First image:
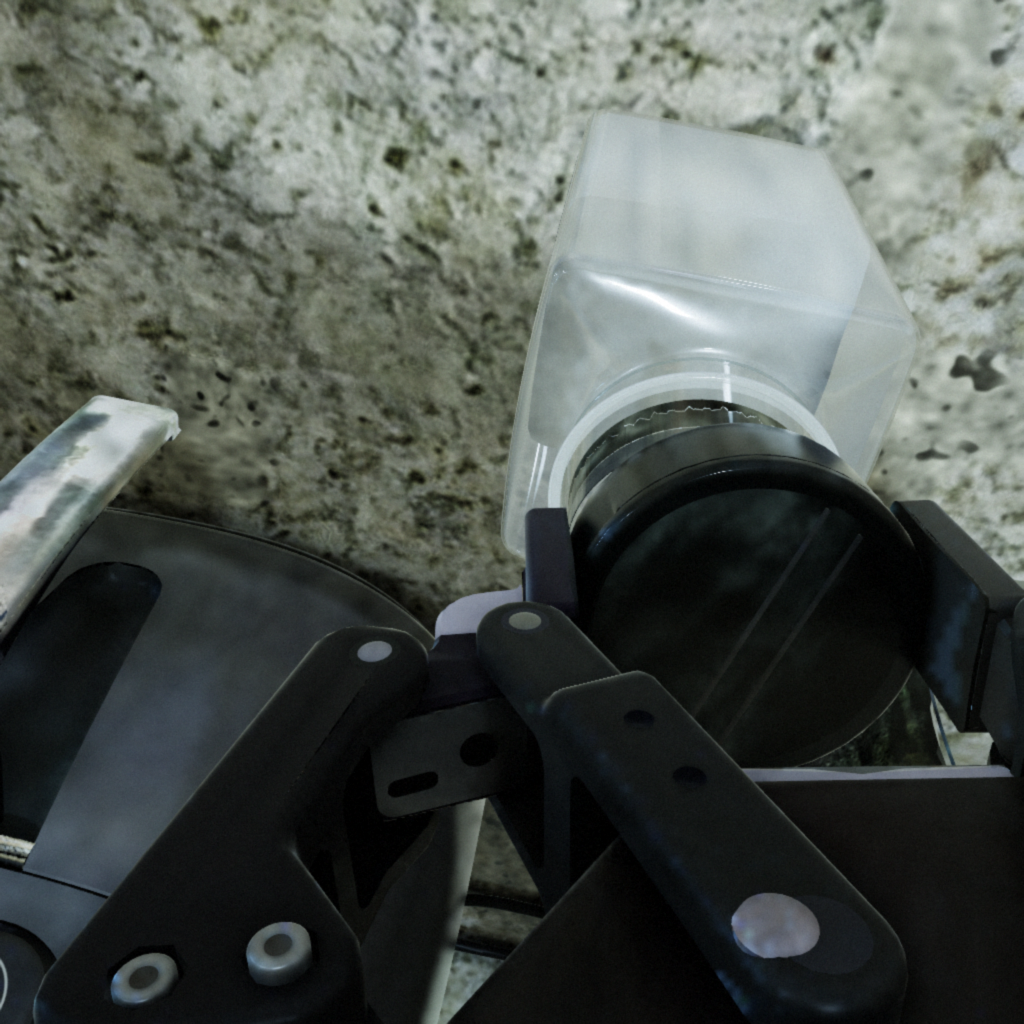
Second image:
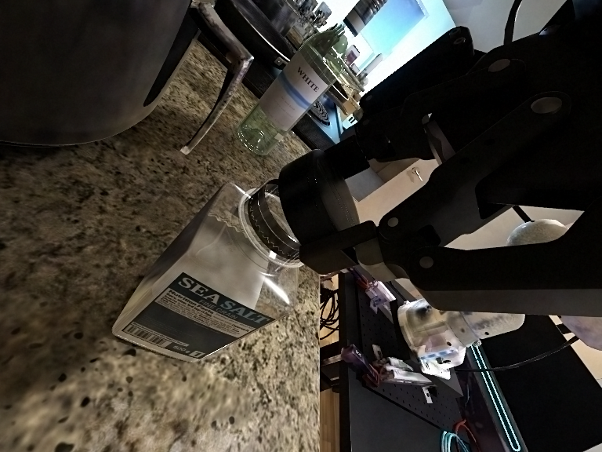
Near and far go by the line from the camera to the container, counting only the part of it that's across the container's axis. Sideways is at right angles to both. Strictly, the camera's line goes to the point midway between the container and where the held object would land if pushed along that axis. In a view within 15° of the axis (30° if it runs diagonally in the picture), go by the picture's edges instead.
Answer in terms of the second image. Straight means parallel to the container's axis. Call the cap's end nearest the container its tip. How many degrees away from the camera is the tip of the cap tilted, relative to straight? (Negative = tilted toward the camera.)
-2°
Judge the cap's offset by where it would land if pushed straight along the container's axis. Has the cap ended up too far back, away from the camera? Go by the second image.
No
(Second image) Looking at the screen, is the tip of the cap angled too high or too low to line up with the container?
Too high
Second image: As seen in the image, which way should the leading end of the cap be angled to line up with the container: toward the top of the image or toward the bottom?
bottom
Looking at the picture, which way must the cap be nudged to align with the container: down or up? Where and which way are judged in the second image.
Up
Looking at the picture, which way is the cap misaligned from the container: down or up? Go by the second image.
Down
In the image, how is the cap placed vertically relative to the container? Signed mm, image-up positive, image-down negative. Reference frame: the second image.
-3.9 mm
